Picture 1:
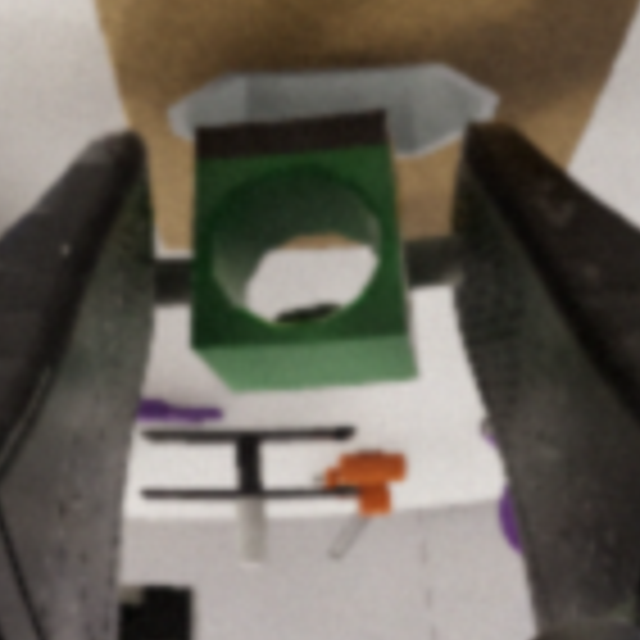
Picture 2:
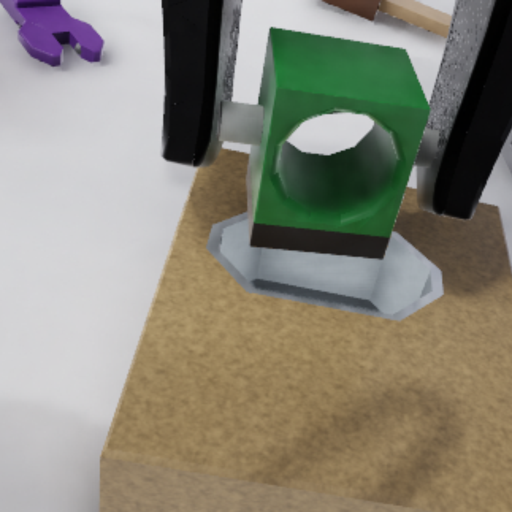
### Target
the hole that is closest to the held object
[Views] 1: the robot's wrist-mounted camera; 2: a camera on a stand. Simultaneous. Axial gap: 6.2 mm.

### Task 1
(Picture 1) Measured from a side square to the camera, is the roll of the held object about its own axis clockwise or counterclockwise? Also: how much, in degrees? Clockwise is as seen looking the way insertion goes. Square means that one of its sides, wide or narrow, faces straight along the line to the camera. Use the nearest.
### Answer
counterclockwise, 8°

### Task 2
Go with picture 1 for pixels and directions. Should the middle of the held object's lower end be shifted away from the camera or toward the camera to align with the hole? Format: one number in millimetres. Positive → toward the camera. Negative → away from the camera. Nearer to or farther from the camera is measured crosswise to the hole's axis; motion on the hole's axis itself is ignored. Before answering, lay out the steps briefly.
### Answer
Picture 1: leading end at (302, 154), hole at (333, 118)
Picture 2: leading end at (312, 218), hole at (327, 259)
Let g be the gap along the axis, d the offset away from picture 1's camera, and s the offset to the right in picture 1
s ≈ -4.0 mm
In picture 1 it looks 4.3 mm out along the axis: 0.88 g + 0.47 d + 0.01 s = 4.3
In picture 2 it looks 6.1 mm out along the axis: 0.8 g - 0.6 d + 0.09 s = 6.1
Solving: g = 6.2 mm, d = -2.4 mm
=> -2.4

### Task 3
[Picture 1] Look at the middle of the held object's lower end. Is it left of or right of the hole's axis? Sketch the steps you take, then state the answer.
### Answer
Leading end at (302, 154), hole at (333, 118)
Gap along the axis ≈ 6.2 mm
Pushed straight in, it lands at (300, 110)
Its miss has a component of 32.5 px left
Scale that way ≈ 8.04 px/mm
Offset = 32.5 / 8.04 = 4.0 mm
=> left

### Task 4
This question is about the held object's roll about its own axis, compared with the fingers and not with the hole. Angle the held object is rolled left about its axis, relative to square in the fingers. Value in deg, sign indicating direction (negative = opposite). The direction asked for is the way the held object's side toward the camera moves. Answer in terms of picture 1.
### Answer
9

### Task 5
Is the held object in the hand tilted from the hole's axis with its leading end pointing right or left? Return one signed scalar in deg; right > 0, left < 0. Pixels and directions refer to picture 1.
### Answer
0

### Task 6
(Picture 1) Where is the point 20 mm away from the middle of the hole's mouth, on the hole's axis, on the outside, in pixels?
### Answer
(343, 263)

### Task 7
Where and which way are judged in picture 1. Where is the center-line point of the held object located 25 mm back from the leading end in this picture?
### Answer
(311, 348)

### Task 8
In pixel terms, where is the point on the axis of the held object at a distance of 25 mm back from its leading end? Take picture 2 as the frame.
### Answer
(343, 81)

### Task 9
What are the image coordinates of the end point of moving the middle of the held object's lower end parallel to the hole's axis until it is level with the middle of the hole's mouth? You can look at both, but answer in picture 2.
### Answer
(305, 247)
